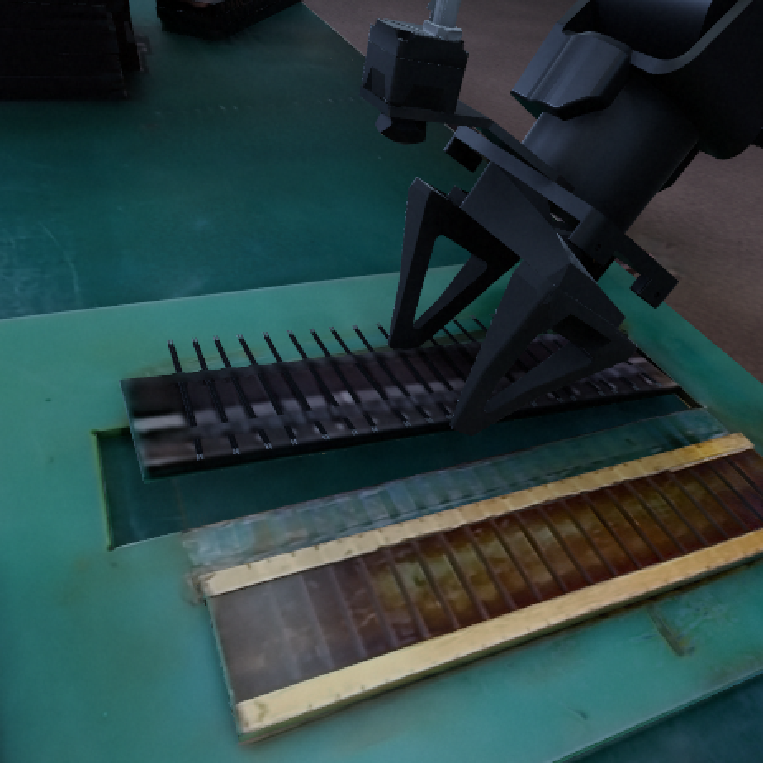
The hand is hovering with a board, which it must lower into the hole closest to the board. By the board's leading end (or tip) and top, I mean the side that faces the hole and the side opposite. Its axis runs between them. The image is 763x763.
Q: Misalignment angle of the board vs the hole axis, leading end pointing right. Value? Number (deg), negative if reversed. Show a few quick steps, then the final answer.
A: Leading end at (432,389)
10 mm back along its center line: (436,371)
If it were straight, that would be at (435,373)
The difference has a component of 0.8 px right
At about 2.14 px/mm, that's 0.8 / 2.14 = 0.4 mm
Its top leans asin(0.4 / 10) = 2° that way, so its leading end points left
=> -2
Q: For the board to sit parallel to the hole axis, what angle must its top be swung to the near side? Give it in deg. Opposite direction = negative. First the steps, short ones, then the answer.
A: If it were straight, the board would be seen about 51° from end-on
It's seen about 58° from end-on
Its top leans 58 - 51 = 7° to the far side, so its leading end points to the near side
=> 7
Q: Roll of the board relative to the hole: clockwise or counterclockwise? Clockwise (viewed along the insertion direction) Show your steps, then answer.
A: Across its leading end, its midline runs from (130,430) to (640,361)
Matched to the hole, that would run from (129,424) to (645,365)
So it's rolled about 2° counterclockwise
=> Counterclockwise
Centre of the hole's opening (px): (426,417)
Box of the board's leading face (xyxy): [119, 333, 681, 484]
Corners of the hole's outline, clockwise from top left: (95,431), (625,334), (700,406), (111,549)
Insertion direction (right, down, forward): [-0.11, 0.71, 0.70]
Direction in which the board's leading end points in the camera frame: [-0.16, 0.78, 0.61]
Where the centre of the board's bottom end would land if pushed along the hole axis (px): (427,418)
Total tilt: 7 deg
